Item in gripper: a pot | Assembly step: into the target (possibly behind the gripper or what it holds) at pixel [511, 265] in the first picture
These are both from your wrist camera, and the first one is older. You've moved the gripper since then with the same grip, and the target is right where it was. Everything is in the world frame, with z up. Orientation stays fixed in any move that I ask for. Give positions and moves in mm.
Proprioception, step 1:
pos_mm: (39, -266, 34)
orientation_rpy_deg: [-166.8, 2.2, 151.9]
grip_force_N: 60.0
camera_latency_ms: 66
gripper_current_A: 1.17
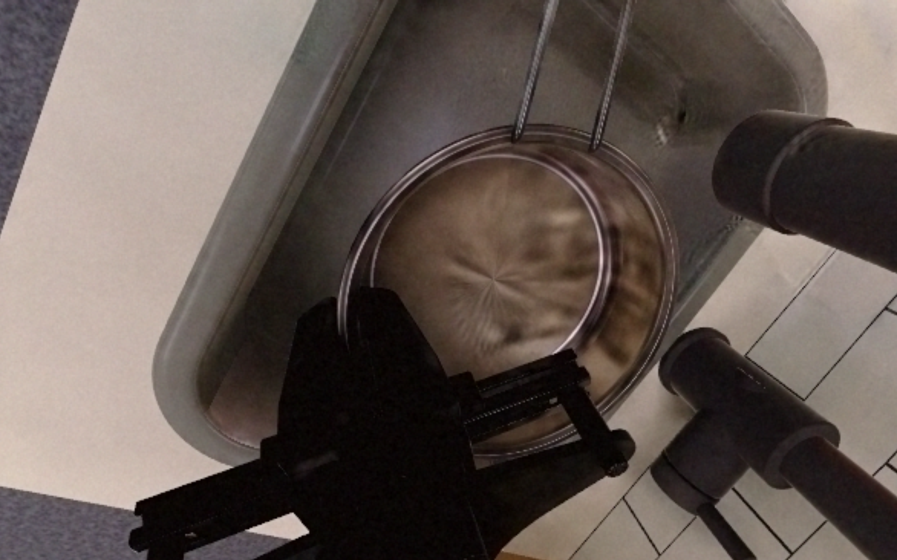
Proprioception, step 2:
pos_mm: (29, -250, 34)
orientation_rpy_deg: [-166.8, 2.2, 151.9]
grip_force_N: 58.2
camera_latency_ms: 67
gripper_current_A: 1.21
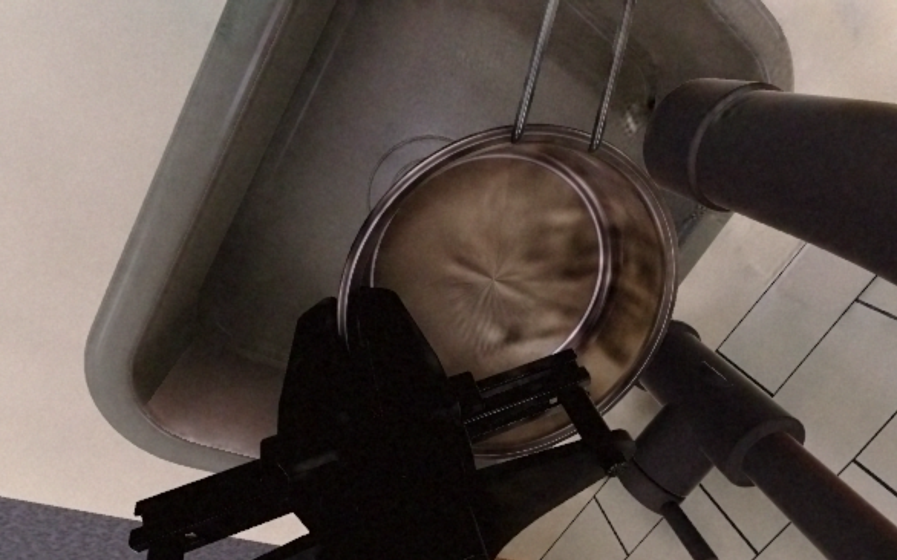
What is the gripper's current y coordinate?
-250 mm
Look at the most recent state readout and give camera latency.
67 ms
